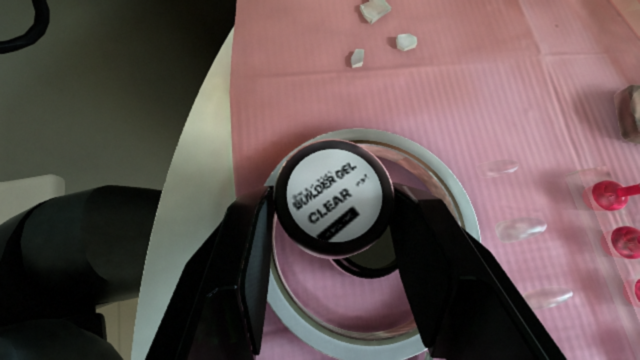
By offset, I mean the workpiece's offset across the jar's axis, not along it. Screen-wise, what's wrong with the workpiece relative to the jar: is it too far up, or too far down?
It's too far up on the screen.
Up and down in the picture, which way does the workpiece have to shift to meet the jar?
Down
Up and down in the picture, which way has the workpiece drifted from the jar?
Up
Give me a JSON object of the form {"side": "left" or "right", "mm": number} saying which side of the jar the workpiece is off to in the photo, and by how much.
{"side": "left", "mm": 15.7}
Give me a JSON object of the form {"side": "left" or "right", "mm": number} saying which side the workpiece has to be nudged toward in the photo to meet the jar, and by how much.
{"side": "right", "mm": 15.7}
